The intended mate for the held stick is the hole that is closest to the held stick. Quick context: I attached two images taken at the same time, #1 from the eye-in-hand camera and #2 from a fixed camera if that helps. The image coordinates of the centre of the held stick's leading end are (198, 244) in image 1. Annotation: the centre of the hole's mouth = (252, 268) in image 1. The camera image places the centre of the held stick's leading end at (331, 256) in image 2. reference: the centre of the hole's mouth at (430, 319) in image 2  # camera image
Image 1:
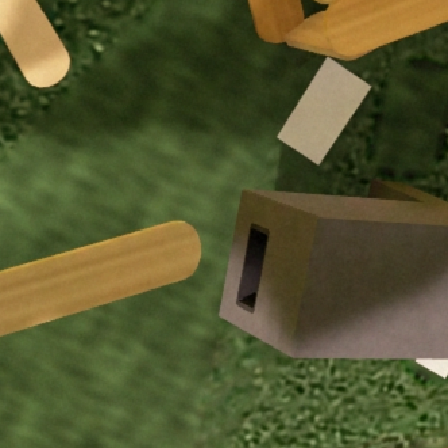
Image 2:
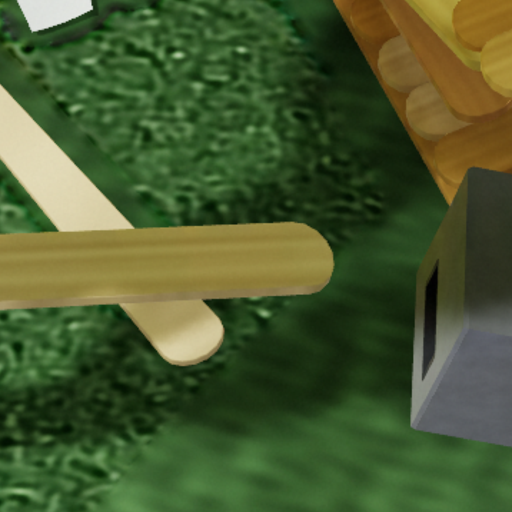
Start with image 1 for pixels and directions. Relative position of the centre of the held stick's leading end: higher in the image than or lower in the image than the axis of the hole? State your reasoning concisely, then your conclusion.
Leading end at (198, 244), hole at (252, 268)
Gap along the axis ≈ 13.2 mm
Pushed straight in, it lands at (266, 247)
Its miss has a component of 21.2 px toward the top of the picture
Scale that way ≈ 5.98 px/mm
Offset = 21.2 / 5.98 = 3.5 mm
Answer: higher

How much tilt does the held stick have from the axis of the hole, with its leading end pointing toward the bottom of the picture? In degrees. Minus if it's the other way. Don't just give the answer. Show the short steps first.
Leading end at (198, 244)
30 mm back along its center line: (33, 293)
If it were straight, that would be at (30, 235)
The difference has a component of 58.2 px toward the bottom of the picture
At about 6.56 px/mm, that's 58.2 / 6.56 = 8.9 mm
Its rear end leans asin(8.9 / 30) = 17° that way, so its leading end points toward the top of the picture
Answer: -17

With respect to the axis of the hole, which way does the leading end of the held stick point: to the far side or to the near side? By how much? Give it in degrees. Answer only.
2° to the near side

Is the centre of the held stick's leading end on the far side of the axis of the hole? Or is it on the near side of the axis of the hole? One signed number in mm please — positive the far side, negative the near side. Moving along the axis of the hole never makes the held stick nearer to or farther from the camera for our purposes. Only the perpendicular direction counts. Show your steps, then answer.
Image 1: leading end at (198, 244), hole at (252, 268)
Image 2: leading end at (331, 256), hole at (430, 319)
Let g be the gap along the axis, d the offset away from image 1's camera, and s the offset downward in image 1
s ≈ -3.5 mm
In image 1 it looks 8.7 mm out along the axis: 0.82 g + 0.57 d + 0.01 s = 8.7
In image 2 it looks -5.2 mm across the axis (down is positive): 0.75 d + 0.66 s = -5.2
Solving: g = 13.3 mm, d = -3.9 mm
Answer: -3.9

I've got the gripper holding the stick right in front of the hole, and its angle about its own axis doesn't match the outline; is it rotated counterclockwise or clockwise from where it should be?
It's rotated 4° counterclockwise from where it should be.

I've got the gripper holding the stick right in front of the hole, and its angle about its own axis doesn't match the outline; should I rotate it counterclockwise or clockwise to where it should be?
Rotate it 4° clockwise.
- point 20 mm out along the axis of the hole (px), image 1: (149, 263)
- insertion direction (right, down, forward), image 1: [0.92, 0.02, 0.39]
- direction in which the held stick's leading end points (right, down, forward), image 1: [0.90, -0.27, 0.33]
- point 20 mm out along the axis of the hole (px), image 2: (267, 289)
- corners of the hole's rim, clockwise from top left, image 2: (437, 263), (434, 353), (422, 375), (426, 287)
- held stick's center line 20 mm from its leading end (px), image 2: (171, 263)
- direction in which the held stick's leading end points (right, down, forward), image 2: [0.94, -0.08, 0.34]
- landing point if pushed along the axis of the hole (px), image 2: (438, 276)

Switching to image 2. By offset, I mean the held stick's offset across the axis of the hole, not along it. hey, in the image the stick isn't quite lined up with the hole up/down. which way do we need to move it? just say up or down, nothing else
down

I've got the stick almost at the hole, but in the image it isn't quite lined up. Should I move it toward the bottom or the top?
bottom
